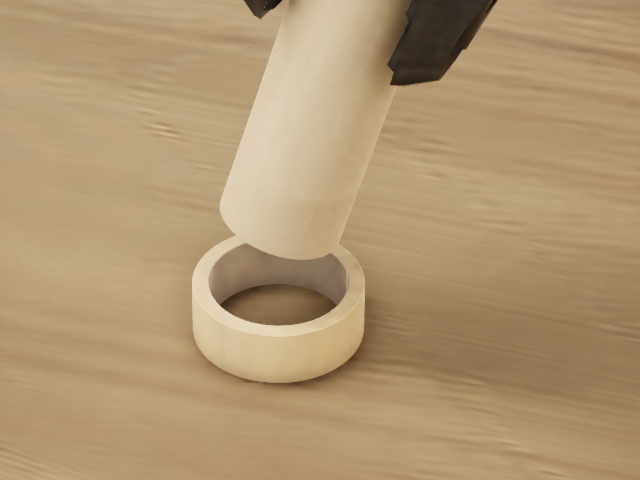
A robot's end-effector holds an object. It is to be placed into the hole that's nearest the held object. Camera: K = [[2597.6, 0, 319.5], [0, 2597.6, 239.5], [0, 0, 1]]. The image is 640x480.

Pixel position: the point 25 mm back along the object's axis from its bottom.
(311, 134)

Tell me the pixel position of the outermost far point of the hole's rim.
(278, 237)

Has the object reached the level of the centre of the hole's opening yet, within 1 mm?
No

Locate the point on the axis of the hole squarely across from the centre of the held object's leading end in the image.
(278, 221)

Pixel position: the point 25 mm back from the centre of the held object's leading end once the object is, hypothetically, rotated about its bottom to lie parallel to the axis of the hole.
(279, 134)

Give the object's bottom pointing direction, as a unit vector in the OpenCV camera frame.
[-0.29, 0.79, 0.53]

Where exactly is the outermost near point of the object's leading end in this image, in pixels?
(280, 257)

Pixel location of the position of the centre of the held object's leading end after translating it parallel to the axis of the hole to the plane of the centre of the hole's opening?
(279, 280)

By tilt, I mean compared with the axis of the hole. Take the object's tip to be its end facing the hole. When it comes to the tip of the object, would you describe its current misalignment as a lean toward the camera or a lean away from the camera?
Toward

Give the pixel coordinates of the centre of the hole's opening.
(278, 280)

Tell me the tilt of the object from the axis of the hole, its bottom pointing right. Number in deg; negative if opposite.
-16

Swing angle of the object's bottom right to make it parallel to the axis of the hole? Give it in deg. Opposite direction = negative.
16

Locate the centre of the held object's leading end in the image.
(279, 222)

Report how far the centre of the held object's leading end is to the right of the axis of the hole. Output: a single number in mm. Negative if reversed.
0.2

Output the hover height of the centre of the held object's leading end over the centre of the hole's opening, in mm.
17.4
